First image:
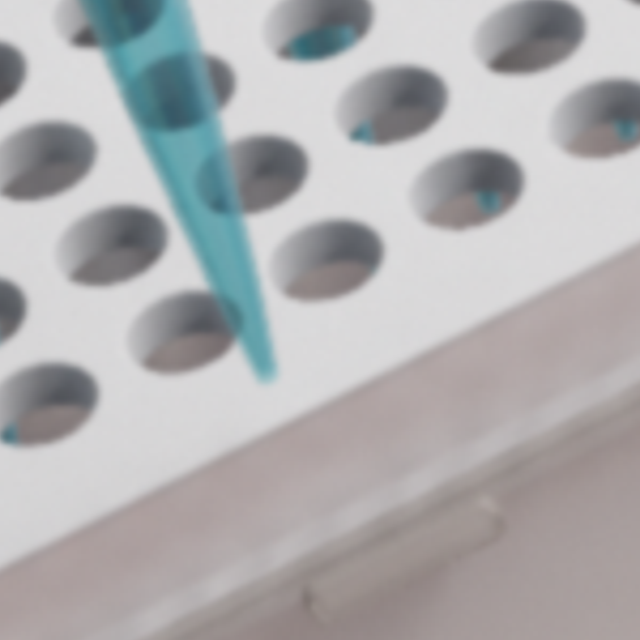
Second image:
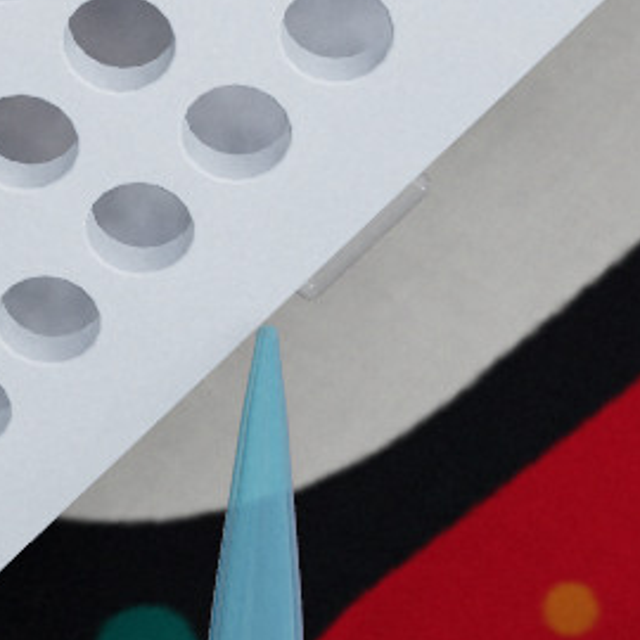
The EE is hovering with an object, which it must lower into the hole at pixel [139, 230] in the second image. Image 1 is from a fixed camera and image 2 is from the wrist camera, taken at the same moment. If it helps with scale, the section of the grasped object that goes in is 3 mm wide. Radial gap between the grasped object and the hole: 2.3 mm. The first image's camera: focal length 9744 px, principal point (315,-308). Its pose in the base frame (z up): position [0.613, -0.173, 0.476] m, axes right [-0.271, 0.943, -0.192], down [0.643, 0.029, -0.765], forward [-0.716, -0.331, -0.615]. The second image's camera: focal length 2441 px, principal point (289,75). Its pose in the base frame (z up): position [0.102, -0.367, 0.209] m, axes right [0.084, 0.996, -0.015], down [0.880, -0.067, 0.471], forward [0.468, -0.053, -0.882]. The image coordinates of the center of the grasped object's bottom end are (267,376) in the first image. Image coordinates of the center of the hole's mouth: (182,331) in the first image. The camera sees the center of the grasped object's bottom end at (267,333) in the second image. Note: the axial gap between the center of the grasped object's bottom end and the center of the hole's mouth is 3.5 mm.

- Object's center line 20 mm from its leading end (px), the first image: (193,165)
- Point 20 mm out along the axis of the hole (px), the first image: (118,101)
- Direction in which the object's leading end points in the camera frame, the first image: [0.23, 0.70, 0.68]
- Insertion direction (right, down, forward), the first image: [0.19, 0.77, 0.61]
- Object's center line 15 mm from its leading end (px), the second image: (261,478)
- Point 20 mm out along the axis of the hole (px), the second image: (117,394)
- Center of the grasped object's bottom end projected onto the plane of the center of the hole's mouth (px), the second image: (268,306)
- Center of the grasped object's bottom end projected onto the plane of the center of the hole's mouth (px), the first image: (278,415)

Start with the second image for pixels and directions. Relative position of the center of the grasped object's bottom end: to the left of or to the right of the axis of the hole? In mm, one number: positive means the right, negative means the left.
+9.7

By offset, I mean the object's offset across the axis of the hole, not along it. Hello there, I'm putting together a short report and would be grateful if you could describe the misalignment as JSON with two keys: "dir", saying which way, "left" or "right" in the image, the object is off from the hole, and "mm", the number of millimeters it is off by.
{"dir": "right", "mm": 9.7}

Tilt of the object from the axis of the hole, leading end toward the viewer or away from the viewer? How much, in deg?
6° toward

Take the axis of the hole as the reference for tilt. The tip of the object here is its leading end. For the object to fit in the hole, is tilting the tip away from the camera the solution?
Yes

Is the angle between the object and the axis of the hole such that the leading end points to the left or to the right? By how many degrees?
0°

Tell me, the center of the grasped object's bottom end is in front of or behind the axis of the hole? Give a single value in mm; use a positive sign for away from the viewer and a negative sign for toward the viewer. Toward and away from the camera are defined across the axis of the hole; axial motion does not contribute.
+5.5

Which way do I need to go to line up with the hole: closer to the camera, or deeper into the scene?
Closer to the camera.

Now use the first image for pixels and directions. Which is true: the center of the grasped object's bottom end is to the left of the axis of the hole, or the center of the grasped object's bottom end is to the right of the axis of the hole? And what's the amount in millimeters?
4.5 mm right

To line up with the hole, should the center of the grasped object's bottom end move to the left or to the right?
Left
